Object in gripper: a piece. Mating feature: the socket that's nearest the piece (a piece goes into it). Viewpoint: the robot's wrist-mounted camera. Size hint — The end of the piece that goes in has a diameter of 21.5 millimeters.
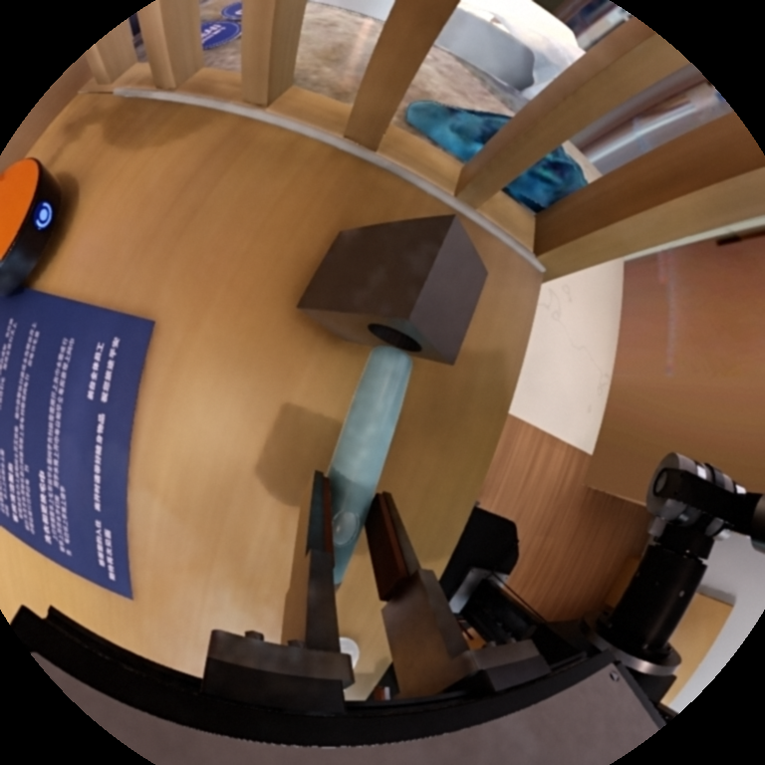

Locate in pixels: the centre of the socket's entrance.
[394, 338]

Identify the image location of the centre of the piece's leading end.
[393, 353]

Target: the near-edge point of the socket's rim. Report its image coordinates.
[397, 330]

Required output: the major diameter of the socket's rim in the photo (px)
59

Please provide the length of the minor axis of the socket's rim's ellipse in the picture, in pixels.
16

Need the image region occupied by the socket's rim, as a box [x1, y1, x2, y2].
[367, 323, 421, 352]

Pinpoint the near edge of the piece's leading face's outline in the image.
[396, 346]

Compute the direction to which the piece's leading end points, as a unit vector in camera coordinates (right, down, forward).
[0.30, -0.92, 0.24]

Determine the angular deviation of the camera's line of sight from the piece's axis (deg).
71

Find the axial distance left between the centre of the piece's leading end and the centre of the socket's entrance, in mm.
5.3

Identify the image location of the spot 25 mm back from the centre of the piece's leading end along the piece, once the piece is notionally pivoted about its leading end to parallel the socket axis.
[370, 403]

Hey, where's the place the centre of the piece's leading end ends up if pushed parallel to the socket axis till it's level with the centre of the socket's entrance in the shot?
[397, 343]

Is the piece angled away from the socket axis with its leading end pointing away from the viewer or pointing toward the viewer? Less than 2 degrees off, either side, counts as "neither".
away

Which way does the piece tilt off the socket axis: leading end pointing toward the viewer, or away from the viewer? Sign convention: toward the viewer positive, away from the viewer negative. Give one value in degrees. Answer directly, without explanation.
-7

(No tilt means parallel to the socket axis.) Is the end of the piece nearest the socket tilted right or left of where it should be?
left

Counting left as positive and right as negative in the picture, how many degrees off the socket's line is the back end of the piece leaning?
-6°

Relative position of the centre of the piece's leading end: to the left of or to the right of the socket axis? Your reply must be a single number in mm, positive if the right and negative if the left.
2.3

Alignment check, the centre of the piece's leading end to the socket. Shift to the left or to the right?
left
